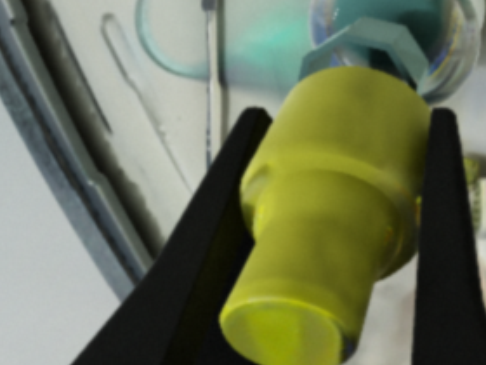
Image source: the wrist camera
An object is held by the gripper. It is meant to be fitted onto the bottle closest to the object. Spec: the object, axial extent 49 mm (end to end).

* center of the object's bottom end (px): (359, 136)
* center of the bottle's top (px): (354, 95)
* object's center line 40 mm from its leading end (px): (303, 294)
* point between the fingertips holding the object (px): (352, 120)
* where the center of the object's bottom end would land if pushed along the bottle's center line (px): (369, 120)
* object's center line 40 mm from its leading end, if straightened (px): (300, 228)
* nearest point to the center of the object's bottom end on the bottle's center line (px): (343, 109)

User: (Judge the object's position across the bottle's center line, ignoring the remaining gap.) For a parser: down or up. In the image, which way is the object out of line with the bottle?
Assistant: down

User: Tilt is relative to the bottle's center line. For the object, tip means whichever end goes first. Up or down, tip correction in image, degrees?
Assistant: Down 15°
